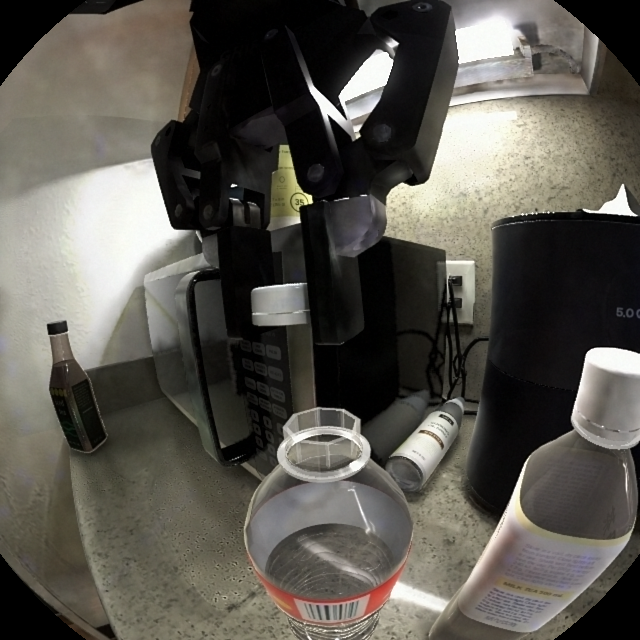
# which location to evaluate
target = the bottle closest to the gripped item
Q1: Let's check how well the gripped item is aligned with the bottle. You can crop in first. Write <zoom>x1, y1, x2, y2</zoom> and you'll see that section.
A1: <zoom>190, 230, 450, 490</zoom>
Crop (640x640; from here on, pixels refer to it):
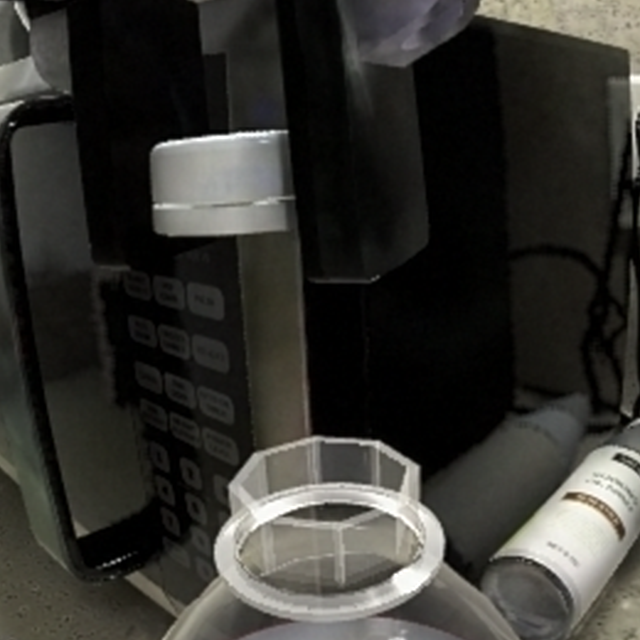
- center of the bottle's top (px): (324, 476)
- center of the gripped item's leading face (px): (262, 222)
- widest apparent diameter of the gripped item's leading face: 215 px
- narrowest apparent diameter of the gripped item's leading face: 17 px
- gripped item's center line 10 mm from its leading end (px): (255, 147)
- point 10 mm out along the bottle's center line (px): (320, 402)
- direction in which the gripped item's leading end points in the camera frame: [0.08, 0.99, 0.09]
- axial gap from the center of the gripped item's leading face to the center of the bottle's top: 28 mm
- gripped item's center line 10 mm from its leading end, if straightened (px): (257, 147)
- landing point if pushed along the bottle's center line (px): (276, 419)
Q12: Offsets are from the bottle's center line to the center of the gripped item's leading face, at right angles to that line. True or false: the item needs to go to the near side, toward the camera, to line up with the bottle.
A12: True
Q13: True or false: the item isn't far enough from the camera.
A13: False
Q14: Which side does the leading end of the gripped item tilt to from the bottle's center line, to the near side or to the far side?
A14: near side
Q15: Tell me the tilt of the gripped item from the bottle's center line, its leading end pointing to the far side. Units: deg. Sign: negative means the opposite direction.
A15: -4
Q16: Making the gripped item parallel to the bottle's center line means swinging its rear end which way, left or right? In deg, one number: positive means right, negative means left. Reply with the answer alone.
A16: 1
